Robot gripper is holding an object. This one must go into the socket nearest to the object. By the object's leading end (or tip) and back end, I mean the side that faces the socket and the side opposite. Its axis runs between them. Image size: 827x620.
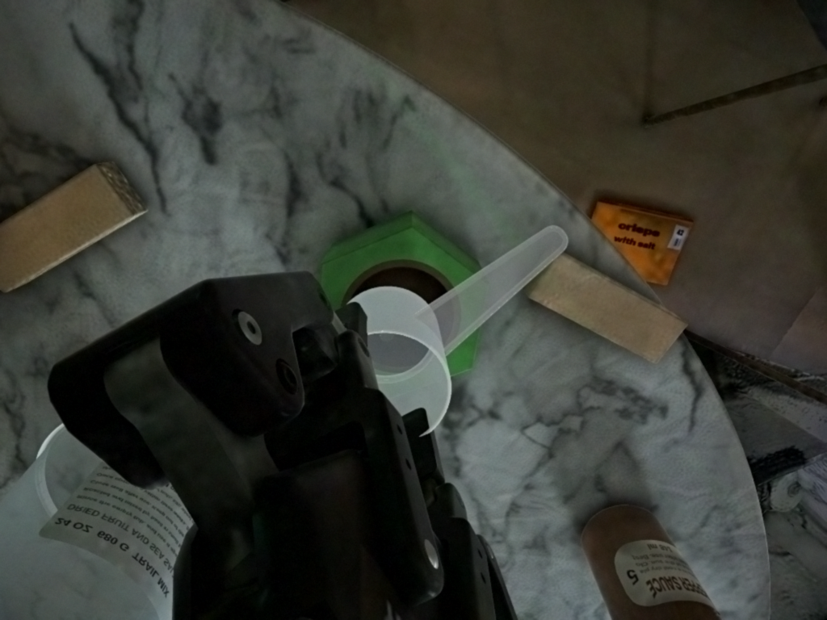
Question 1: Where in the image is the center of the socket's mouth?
[400, 318]

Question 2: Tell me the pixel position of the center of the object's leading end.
[386, 334]

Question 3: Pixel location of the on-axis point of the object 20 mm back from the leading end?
[385, 355]

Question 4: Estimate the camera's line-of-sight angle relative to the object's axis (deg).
25

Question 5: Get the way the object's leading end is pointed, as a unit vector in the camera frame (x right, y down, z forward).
[-0.03, -0.37, 0.93]

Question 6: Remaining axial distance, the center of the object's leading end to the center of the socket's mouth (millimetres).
3.3 mm

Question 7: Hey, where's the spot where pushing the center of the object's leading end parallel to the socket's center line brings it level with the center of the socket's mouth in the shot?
[387, 331]

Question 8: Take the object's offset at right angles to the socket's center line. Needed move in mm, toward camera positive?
6.1 mm

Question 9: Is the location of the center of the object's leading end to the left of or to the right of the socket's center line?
left

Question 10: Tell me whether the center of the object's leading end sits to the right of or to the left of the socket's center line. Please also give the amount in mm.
5.4 mm left
